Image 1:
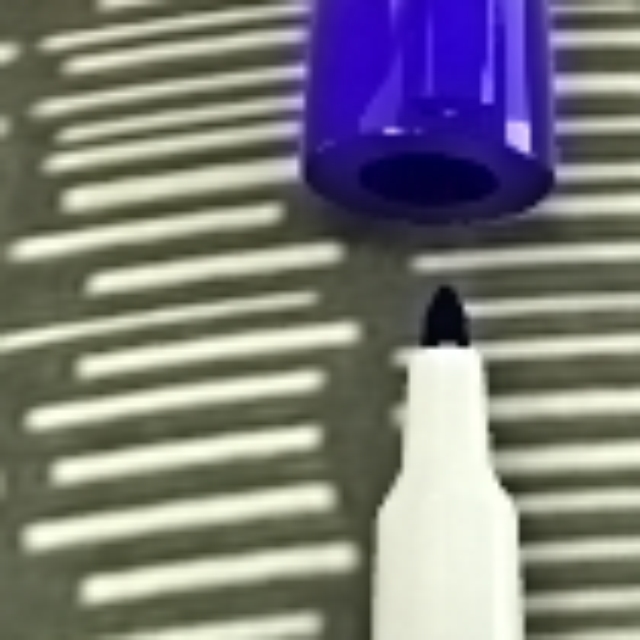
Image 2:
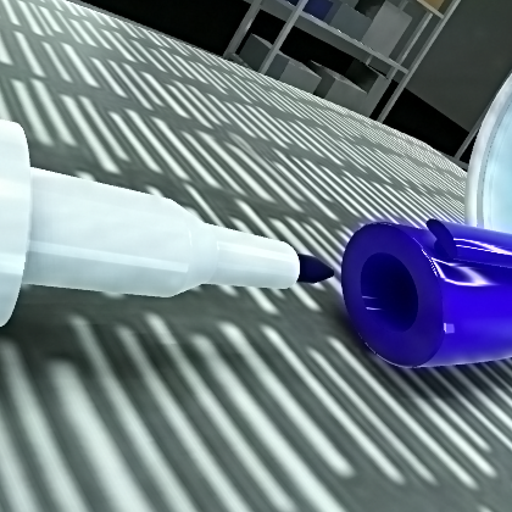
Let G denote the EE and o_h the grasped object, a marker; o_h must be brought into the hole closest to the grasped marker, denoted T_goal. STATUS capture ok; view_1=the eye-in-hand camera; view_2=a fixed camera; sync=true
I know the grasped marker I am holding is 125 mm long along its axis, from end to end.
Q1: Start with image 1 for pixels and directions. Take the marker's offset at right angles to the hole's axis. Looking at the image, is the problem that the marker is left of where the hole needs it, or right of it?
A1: It's right of it.
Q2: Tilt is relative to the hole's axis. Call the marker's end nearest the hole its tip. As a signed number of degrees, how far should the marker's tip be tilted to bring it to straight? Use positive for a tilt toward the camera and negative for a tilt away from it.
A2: +2°
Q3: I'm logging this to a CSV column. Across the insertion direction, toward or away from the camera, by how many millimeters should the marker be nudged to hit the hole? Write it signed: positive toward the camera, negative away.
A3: -3.1
